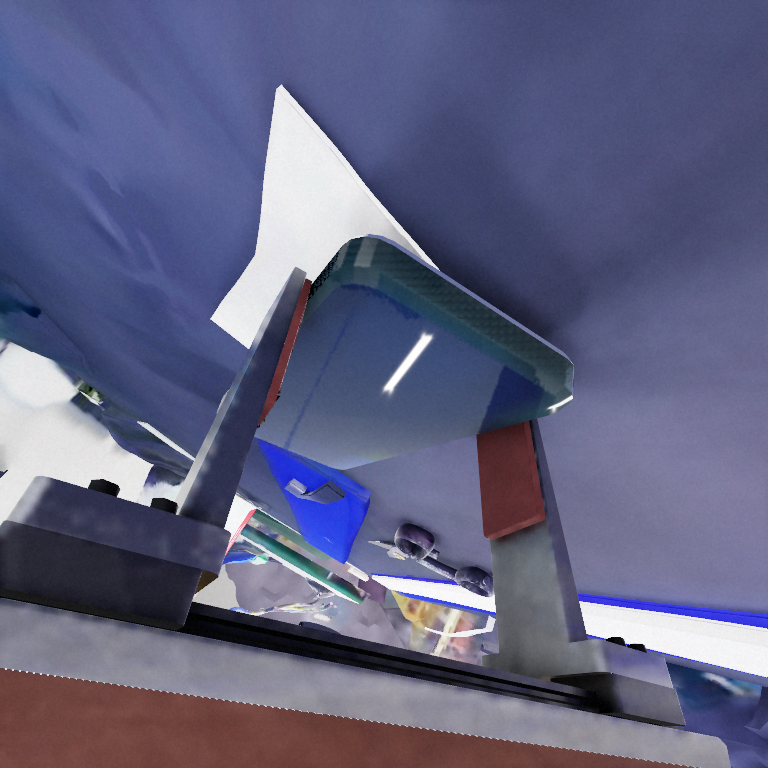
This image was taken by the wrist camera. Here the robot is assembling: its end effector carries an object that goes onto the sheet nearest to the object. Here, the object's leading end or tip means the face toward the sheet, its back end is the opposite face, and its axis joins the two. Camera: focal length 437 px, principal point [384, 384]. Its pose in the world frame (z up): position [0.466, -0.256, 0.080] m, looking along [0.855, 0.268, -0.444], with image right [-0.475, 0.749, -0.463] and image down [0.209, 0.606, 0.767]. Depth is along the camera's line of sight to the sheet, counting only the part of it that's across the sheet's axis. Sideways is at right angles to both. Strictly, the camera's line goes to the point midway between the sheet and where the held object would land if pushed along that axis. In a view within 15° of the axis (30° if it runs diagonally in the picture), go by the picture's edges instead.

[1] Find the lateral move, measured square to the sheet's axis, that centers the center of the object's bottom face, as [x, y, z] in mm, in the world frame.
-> [18.3, -21.2, 0.0]
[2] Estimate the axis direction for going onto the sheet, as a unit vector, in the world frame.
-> [0.00, 0.00, -1.00]
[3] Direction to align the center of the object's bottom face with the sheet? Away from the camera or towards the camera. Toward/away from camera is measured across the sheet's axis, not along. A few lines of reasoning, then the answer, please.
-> Leading end at [351, 385], sheet at [323, 328]
Gap along the axis ≈ 21.9 mm
Pushed straight on, it lands at [376, 346]
Its miss has a component of 16.1 px towards the camera
Scale that way ≈ 1.1 px/mm
Offset = 16.1 / 1.1 = 14.6 mm
Answer: away
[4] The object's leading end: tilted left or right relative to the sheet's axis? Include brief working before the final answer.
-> Leading end at [351, 385]
10 mm back along its center line: [344, 407]
If it were straight, that would be at [339, 404]
The difference has a component of 5.9 px right
At about 2.51 px/mm, that's 5.9 / 2.51 = 2.4 mm
Its back end leans asin(2.4 / 10) = 14° that way, so its leading end points left
Answer: left
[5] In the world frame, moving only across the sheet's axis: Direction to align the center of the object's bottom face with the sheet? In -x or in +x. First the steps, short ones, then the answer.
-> Move right ≈ -23.9 mm, along [-0.16, 0.99, 0.00]
Move away from the camera ≈ 14.6 mm, along [0.99, 0.16, 0.00]
x: -23.9 × -0.16 + 14.6 × 0.99 = 18.3 mm
Answer: +x
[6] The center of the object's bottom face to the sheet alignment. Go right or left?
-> left
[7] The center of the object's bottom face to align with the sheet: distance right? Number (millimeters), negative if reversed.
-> -23.9
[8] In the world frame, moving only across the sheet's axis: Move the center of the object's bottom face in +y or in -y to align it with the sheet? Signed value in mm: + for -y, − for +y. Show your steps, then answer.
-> Move right ≈ -23.9 mm, along [-0.16, 0.99, 0.00]
Move away from the camera ≈ 14.6 mm, along [0.99, 0.16, 0.00]
y: -23.9 × 0.99 + 14.6 × 0.16 = -21.3 mm
Answer: 21.3
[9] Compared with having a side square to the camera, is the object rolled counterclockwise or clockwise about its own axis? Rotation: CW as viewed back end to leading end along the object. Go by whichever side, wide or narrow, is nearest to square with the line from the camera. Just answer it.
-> clockwise
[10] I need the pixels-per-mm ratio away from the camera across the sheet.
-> 1.0
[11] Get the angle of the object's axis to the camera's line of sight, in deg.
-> 66°
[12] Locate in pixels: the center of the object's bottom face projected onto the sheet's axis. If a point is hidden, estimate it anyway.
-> [296, 364]
